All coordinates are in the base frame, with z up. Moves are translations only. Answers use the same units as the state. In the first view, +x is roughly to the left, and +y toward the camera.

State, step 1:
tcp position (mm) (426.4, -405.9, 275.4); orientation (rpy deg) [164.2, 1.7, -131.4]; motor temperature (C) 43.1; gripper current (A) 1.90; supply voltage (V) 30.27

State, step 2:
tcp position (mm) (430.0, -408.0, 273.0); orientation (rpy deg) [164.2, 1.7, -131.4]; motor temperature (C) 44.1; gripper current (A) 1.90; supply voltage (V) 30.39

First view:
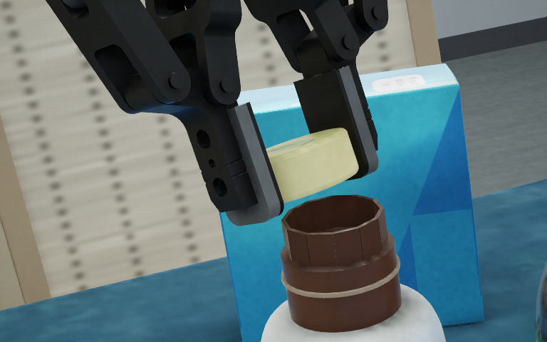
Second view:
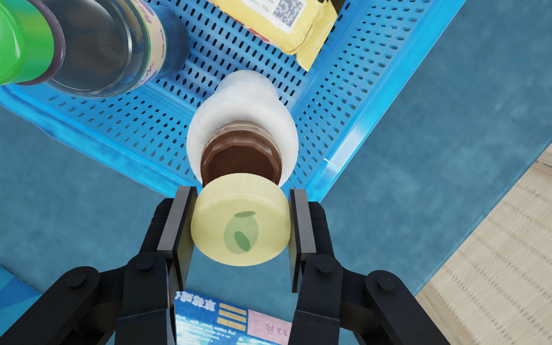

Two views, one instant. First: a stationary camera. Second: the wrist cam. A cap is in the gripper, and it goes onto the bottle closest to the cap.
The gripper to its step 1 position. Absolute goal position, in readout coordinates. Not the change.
(426.4, -405.9, 275.4)
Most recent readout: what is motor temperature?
44.1 C
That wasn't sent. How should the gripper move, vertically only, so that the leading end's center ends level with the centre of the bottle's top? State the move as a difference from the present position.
(0.0, 0.0, -7.5)
